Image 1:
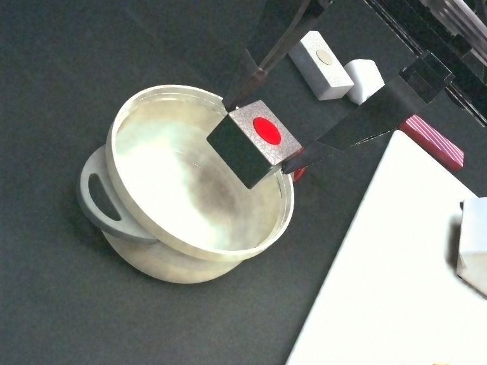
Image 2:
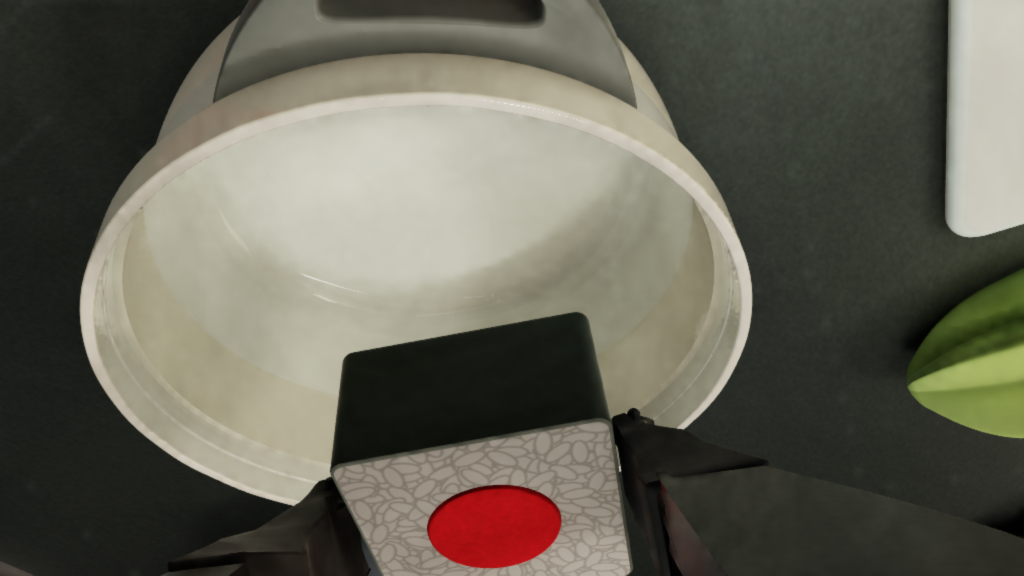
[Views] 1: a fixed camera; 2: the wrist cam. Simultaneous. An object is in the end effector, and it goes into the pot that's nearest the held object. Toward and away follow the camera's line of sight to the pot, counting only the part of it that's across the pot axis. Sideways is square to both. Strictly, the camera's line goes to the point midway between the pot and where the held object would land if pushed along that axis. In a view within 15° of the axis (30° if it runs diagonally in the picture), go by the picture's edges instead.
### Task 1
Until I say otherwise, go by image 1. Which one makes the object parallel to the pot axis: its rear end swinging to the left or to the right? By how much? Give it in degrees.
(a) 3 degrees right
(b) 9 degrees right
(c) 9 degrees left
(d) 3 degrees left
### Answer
d
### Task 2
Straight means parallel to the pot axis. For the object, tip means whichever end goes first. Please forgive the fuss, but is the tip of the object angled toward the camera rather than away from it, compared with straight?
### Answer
Yes
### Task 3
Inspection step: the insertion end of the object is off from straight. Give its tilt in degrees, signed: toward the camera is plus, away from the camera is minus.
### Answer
8°
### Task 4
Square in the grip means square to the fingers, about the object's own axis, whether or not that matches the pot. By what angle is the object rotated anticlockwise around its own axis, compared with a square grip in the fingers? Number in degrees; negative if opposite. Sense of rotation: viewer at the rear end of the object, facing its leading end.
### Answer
-1
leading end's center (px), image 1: (242, 155)
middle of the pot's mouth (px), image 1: (209, 162)
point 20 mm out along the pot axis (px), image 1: (226, 142)
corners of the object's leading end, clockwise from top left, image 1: (203, 139), (238, 123), (278, 170), (248, 191)
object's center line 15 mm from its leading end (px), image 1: (259, 139)
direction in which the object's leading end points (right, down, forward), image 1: [-0.59, 0.57, 0.57]
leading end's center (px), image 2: (486, 410)
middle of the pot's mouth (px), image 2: (430, 365)
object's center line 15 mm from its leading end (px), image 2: (491, 486)
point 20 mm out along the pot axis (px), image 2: (433, 463)
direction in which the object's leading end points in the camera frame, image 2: [-0.08, -0.63, 0.77]
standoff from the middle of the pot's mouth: 16 mm
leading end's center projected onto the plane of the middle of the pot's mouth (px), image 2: (480, 332)
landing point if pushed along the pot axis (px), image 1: (228, 171)
